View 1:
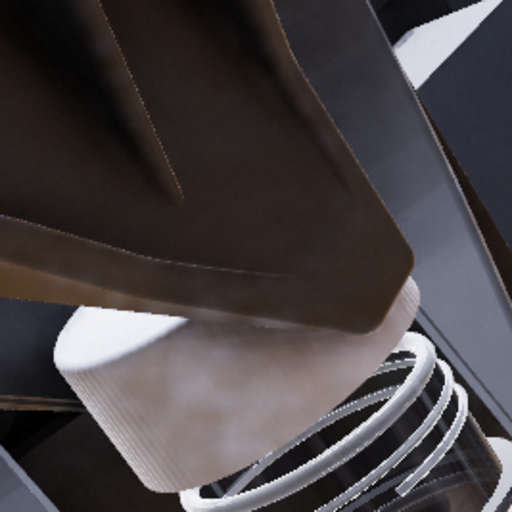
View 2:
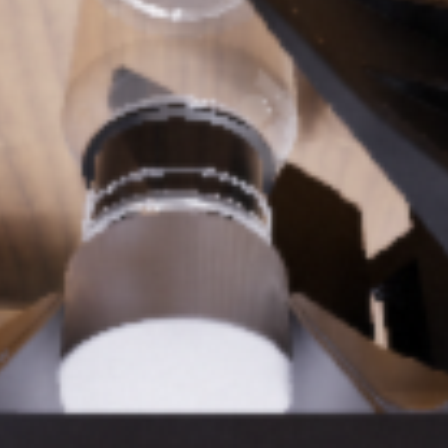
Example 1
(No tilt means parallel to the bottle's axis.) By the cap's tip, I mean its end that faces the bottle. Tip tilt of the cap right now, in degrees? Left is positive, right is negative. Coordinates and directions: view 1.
-3°
